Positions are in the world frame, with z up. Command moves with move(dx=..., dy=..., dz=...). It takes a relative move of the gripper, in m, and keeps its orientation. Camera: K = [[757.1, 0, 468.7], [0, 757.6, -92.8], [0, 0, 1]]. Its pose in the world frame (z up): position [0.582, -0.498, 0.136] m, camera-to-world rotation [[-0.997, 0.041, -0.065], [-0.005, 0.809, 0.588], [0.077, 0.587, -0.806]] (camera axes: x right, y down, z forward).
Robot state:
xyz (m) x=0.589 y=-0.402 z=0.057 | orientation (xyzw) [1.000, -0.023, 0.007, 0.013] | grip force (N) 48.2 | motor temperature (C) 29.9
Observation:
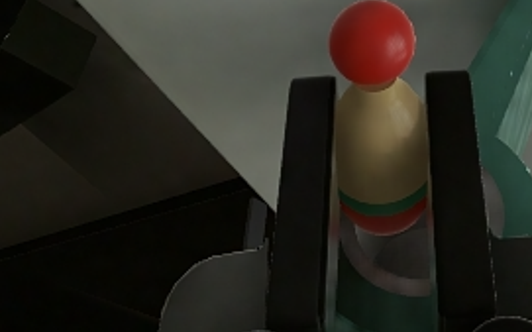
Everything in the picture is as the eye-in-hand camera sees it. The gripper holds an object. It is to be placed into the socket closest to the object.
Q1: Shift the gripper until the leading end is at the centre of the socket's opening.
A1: move(dx=-0.005, dy=0.005, dz=-0.001)
